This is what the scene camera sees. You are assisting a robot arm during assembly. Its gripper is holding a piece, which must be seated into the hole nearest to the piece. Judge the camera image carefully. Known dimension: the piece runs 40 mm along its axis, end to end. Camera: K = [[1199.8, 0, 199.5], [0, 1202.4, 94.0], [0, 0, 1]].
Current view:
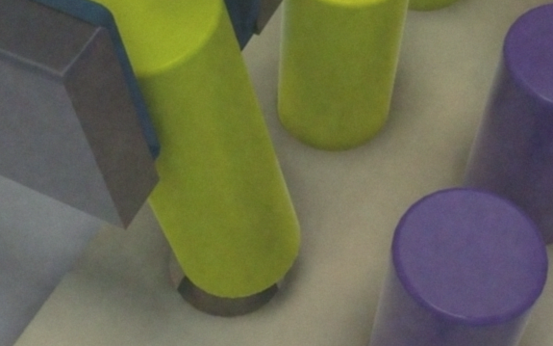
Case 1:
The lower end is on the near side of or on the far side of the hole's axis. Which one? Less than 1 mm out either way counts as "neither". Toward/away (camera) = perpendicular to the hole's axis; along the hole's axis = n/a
neither

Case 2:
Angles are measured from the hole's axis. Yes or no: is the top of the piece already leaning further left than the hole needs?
yes

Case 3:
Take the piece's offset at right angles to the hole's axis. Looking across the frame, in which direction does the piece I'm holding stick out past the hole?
To the right.

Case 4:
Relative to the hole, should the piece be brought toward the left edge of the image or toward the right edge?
It should be brought toward the left edge.

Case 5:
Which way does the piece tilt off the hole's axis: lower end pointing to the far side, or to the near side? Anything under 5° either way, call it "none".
none

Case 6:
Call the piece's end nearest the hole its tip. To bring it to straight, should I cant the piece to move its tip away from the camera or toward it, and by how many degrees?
Tip away from the camera, 3°
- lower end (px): (239, 243)
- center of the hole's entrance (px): (227, 261)
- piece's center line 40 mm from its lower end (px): (144, 14)
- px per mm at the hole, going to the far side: 7.5
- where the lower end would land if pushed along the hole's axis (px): (239, 265)
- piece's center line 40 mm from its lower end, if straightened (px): (240, 25)
